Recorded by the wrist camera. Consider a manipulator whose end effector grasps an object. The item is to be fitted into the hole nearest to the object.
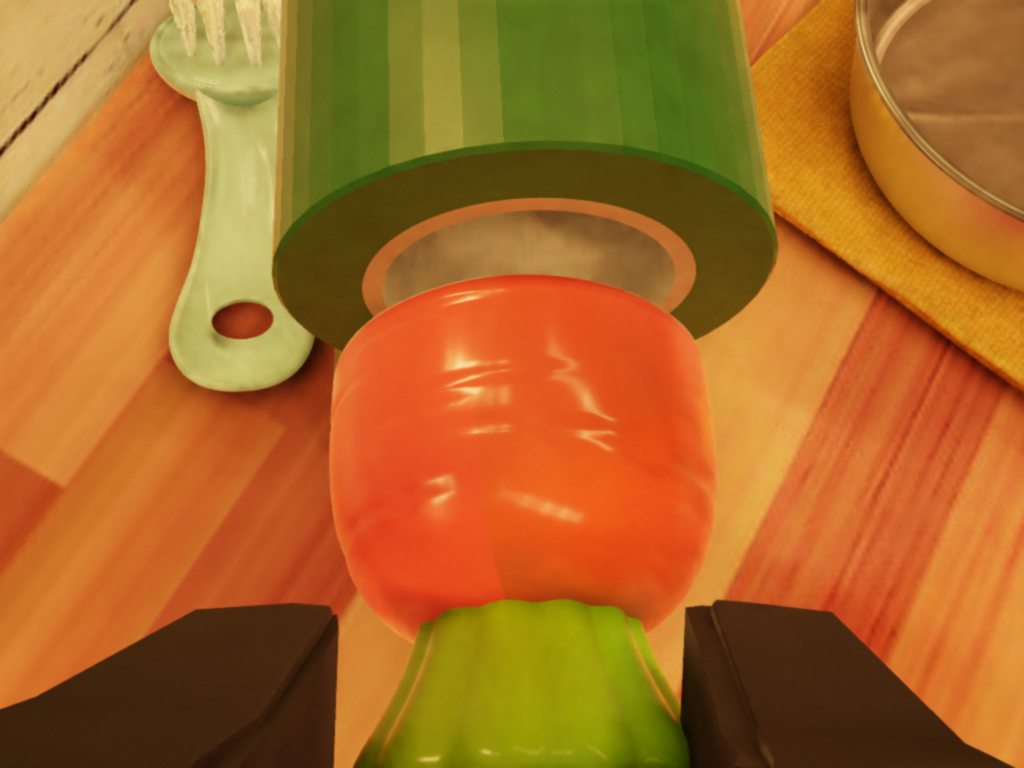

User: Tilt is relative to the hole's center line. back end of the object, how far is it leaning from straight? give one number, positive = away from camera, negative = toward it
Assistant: -8°
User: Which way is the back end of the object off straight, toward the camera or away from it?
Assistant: Toward the camera, by 8°.
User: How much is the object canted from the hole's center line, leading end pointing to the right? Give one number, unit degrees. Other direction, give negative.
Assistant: 0
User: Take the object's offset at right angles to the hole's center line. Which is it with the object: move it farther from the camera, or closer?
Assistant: Move it farther from the camera, 24.8 mm.
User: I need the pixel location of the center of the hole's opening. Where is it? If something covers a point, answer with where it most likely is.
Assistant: (525, 288)
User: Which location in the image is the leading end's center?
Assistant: (514, 380)
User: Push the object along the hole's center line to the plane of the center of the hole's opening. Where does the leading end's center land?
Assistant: (504, 184)
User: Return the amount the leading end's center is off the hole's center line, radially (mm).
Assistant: 24.9
